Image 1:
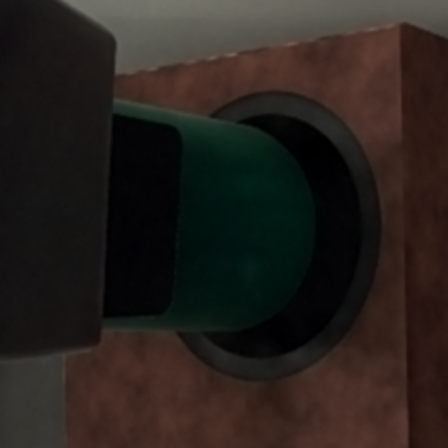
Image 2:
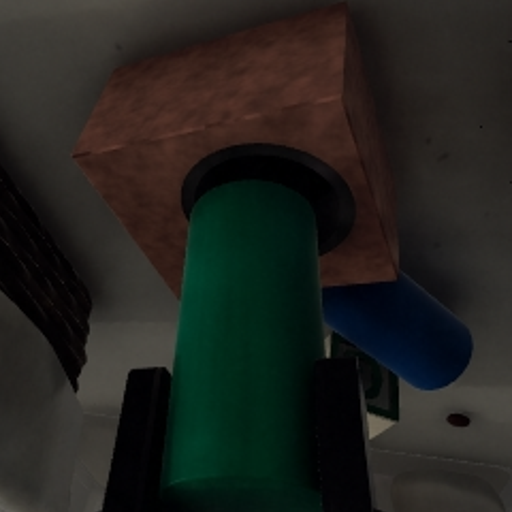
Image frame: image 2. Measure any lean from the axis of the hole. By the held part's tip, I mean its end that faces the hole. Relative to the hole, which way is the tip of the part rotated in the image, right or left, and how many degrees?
Left, 7 degrees
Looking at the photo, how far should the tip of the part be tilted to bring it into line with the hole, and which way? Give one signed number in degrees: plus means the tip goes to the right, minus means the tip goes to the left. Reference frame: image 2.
7°
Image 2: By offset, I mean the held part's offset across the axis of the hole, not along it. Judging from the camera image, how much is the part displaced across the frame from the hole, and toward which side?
3 mm toward the left
